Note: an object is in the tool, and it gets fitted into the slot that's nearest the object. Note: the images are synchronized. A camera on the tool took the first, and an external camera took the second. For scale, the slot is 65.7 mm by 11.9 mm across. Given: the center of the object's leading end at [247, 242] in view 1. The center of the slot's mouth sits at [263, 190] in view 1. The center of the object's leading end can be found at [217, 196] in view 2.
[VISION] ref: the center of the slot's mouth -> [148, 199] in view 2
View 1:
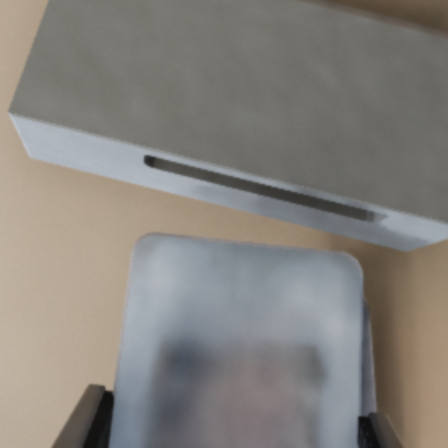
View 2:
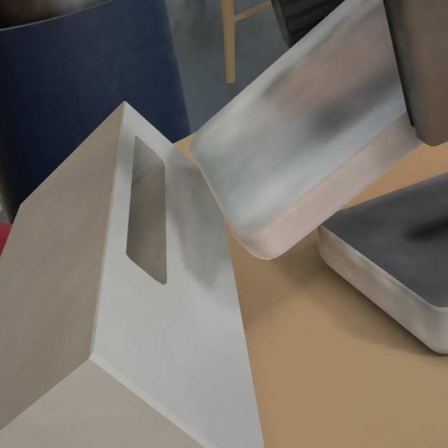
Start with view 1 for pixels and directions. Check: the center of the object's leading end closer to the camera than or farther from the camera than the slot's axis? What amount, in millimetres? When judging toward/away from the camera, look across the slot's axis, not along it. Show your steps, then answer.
View 1: leading end at [247, 242], slot at [263, 190]
View 2: leading end at [217, 196], slot at [148, 199]
Let g be the gap along the axis, d the offset away from view 1's camera, and s the offset to the right in view 1
s ≈ -1.5 mm
In view 1 it looks 14.8 mm out along the axis: 0.97 g + 0.25 d = 14.8
In view 2 it looks 10.7 mm across the axis (down is positive): 0.88 d - 0.47 s = 10.7
Solving: g = 12.3 mm, d = 11.4 mm
Answer: 11.4 mm farther
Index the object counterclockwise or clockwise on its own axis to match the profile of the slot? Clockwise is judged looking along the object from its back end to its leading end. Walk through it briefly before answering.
Across its leading end, its midline runs from [142, 231] to [353, 253]
Matched to the slot, that would run from [142, 230] to [350, 254]
So it's rolled about 5° counterclockwise
Answer: Clockwise
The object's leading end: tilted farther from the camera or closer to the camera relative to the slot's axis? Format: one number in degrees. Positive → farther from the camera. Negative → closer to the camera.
-5
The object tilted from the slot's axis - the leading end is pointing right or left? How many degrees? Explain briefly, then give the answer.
Leading end at [247, 242]
30 mm back along its center line: [238, 361]
If it were straight, that would be at [225, 359]
The difference has a component of 13.8 px right
At about 3.91 px/mm, that's 13.8 / 3.91 = 3.5 mm
Its back end leans asin(3.5 / 30) = 7° that way, so its leading end points left
Answer: 7 deg left
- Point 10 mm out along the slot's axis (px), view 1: [256, 227]
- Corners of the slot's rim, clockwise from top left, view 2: [135, 134], [164, 160], [167, 290], [125, 255]
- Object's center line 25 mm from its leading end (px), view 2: [298, 128]
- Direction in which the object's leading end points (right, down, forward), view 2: [-0.72, 0.65, 0.25]
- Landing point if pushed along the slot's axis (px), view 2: [181, 227]
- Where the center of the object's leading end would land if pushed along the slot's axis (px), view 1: [256, 198]
